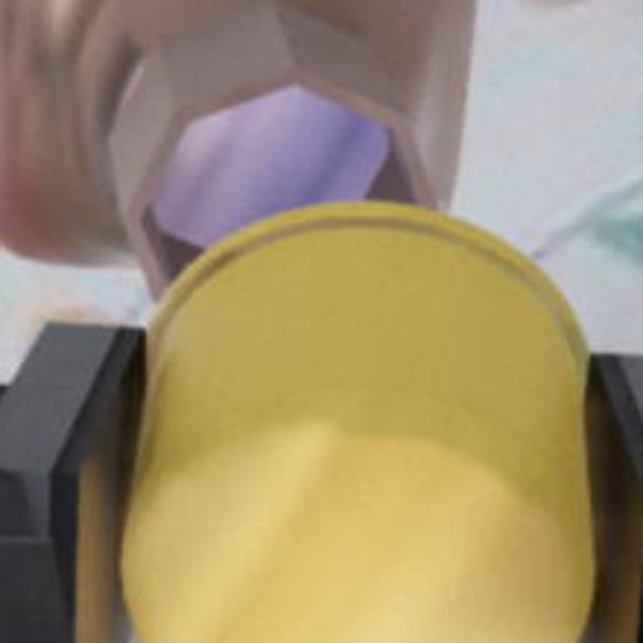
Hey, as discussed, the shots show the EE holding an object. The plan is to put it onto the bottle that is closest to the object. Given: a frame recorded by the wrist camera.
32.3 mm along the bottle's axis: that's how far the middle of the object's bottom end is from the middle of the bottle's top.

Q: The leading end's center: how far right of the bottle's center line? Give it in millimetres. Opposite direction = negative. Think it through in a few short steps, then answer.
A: Leading end at (365, 393), bottle at (285, 223)
Gap along the axis ≈ 32.3 mm
Pushed straight on, it lands at (305, 222)
Its miss has a component of 20.0 px right
Scale that way ≈ 12.07 px/mm
Offset = 20.0 / 12.07 = 1.7 mm
Answer: 1.7
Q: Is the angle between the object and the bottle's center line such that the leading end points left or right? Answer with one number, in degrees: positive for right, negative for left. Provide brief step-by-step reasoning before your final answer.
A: Leading end at (365, 393)
20 mm back along its center line: (356, 576)
If it were straight, that would be at (412, 529)
The difference has a component of 68.3 px left
At about 15.52 px/mm, that's 68.3 / 15.52 = 4.4 mm
Its rear end leans asin(4.4 / 20) = 13° that way, so its leading end points right
Answer: 13
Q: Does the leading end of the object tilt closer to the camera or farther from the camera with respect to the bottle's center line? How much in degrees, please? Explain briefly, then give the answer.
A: Leading end at (365, 393)
20 mm back along its center line: (356, 576)
If it were straight, that would be at (412, 529)
The difference has a component of 31.1 px farther from the camera
At about 13.28 px/mm, that's 31.1 / 13.28 = 2.3 mm
Its rear end leans asin(2.3 / 20) = 7° that way, so its leading end points closer to the camera
Answer: 7 deg closer
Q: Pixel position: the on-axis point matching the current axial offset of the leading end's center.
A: (341, 394)
